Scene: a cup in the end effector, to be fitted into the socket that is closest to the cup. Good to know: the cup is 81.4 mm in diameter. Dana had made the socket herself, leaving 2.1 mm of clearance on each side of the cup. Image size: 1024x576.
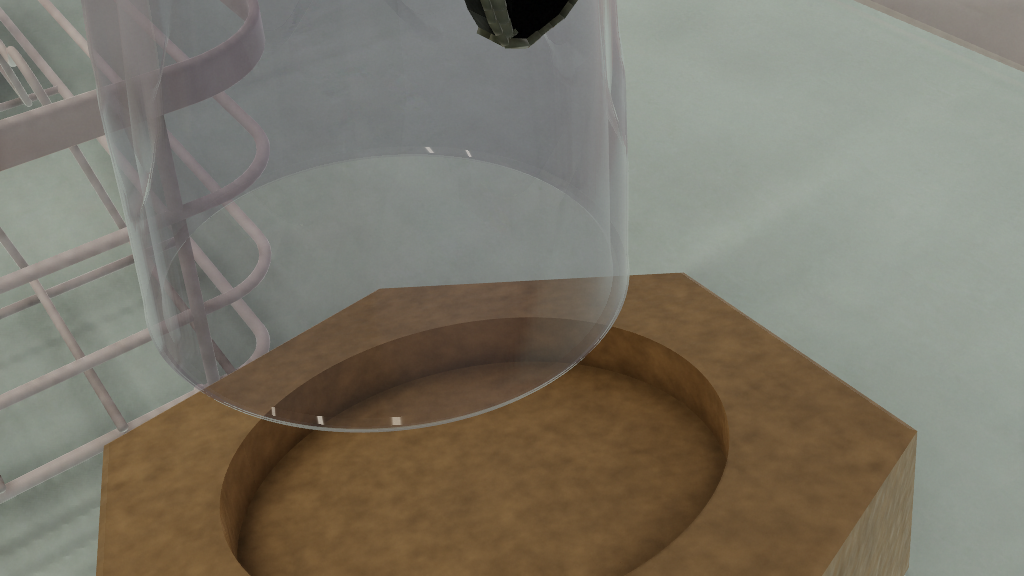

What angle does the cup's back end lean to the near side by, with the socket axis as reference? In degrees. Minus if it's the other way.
12.1
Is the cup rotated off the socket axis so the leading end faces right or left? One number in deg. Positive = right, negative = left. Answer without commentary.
-5.3
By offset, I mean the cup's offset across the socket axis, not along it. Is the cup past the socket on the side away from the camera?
Yes
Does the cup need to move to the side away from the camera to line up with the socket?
No
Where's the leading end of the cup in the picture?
(392, 268)
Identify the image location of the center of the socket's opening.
(472, 436)
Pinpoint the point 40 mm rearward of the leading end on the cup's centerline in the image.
(370, 47)
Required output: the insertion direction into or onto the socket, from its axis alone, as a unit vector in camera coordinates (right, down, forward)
[0.14, 0.89, 0.43]
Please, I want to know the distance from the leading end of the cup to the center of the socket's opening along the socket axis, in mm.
26.8 mm
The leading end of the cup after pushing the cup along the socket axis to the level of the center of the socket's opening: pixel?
(420, 398)
